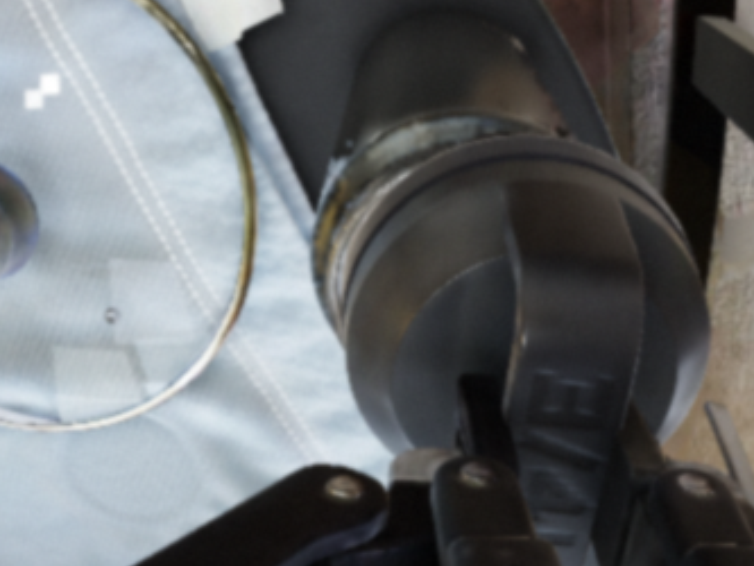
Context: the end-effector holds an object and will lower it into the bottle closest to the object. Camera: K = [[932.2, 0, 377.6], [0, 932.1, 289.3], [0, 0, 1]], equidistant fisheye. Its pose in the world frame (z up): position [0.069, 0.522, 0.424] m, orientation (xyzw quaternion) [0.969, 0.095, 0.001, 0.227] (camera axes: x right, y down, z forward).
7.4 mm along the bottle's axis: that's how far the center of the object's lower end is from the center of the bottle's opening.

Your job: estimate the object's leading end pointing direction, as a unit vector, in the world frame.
[0.00, 0.02, -1.00]
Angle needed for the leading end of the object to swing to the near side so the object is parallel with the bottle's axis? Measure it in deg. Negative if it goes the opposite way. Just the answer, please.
-0.7
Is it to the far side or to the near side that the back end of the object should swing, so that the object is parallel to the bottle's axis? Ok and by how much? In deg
near side, 0.7 degrees
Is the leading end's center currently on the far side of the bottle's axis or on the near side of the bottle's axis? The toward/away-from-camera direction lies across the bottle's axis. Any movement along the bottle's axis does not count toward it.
near side
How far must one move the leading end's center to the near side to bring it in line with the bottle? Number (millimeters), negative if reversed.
-10.2
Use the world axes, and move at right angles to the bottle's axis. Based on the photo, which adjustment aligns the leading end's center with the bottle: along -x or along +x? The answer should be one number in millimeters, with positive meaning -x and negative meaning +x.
7.2
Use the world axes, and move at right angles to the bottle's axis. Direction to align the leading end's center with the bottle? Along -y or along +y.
-y
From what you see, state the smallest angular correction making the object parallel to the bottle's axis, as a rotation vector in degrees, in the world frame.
[-1, 0, 0]
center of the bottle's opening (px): x=469, y=293
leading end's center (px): x=512, y=262
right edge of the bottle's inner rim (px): x=604, y=272
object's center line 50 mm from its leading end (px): x=532, y=371
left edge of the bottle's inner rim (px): x=336, y=314
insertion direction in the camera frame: [0.04, -0.44, 0.90]
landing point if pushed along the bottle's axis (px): x=509, y=250
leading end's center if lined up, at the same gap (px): x=471, y=307
